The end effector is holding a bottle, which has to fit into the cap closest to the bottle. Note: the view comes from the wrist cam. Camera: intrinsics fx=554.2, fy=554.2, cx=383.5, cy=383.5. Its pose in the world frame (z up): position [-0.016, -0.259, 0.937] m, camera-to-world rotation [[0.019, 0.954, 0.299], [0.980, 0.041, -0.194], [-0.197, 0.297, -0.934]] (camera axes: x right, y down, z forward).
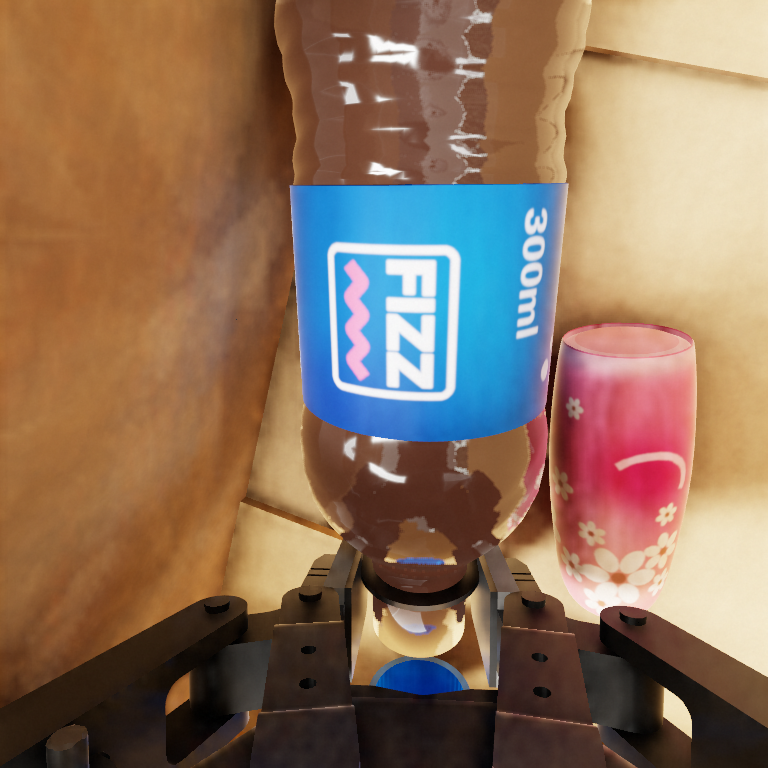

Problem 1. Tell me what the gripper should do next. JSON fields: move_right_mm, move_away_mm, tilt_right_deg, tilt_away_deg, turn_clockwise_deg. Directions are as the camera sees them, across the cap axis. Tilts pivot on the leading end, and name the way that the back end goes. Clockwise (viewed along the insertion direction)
{"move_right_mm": 0.2, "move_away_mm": -2.4, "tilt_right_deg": -1, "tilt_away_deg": 3, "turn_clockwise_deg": 0}

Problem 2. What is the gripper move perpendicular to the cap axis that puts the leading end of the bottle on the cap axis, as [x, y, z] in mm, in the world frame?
[0.0, 0.5, 2.4]

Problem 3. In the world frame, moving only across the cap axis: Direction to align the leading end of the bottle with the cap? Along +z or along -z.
+z

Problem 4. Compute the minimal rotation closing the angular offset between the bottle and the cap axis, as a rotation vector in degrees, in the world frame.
[0, -3, 1]

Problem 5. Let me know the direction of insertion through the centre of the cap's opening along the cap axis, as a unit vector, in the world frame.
[1.00, 0.00, 0.00]
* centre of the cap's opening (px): [419, 695]
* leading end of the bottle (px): [418, 621]
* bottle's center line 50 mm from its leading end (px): [421, 460]
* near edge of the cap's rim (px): [419, 736]
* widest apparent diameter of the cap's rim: 91 px
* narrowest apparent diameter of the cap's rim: 74 px
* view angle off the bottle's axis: 46.7°

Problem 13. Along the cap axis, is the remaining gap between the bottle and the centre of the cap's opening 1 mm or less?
no
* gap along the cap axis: 23.6 mm
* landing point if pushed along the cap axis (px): [418, 688]
